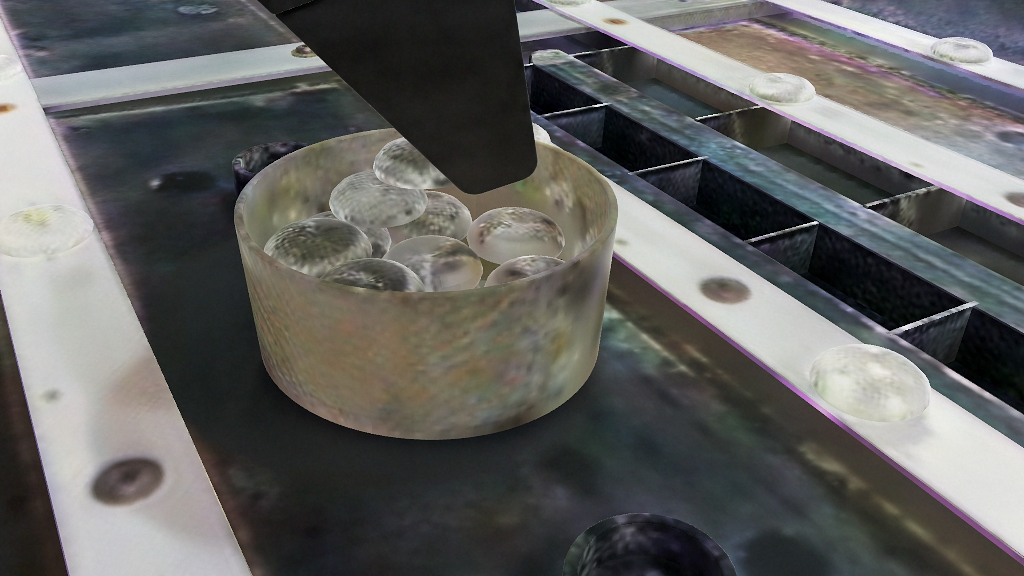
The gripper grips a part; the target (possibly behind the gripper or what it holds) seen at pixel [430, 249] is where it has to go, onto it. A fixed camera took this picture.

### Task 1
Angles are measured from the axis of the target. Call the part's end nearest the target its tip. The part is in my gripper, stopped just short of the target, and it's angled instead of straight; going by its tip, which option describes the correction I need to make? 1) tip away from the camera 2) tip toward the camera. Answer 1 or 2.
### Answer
1
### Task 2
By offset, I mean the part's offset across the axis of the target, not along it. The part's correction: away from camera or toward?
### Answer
Toward the camera.
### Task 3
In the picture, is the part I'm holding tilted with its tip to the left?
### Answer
No
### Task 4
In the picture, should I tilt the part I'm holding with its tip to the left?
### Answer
Yes
